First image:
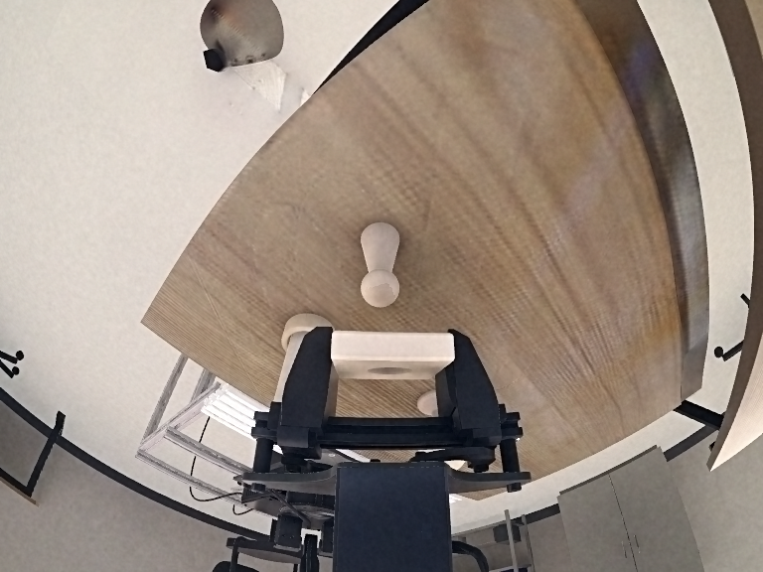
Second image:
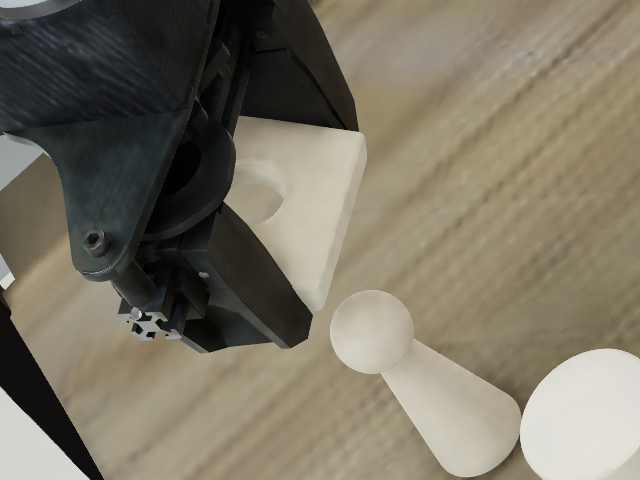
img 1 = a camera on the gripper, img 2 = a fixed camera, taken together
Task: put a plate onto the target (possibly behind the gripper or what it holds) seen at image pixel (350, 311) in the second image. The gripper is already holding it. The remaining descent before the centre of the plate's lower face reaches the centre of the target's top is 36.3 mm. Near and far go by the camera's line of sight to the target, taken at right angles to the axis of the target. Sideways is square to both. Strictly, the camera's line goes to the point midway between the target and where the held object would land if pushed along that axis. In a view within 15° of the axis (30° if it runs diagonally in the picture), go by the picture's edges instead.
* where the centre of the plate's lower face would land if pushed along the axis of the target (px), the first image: [387, 292]
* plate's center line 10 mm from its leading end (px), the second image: [244, 194]
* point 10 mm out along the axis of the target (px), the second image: [326, 289]
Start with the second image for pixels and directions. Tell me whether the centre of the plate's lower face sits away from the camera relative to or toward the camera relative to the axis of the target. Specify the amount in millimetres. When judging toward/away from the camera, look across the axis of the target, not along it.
away, 6.1 mm
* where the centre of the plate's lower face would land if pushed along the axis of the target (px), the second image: [335, 301]
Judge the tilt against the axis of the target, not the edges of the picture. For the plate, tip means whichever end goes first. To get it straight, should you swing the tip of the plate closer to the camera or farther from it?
closer
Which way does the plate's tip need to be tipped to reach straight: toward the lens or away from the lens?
Toward the lens, by 22°.
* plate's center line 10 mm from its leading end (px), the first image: [388, 370]
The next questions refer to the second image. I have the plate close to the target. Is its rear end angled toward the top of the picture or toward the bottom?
Top
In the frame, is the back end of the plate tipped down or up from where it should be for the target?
up
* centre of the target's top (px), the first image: [380, 299]
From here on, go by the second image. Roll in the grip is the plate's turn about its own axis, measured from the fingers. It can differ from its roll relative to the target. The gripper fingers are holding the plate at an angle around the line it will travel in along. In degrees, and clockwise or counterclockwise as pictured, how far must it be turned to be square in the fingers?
3 degrees, counterclockwise
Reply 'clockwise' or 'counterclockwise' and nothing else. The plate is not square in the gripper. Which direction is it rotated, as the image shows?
clockwise
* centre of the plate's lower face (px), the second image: [249, 219]
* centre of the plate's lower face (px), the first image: [388, 346]
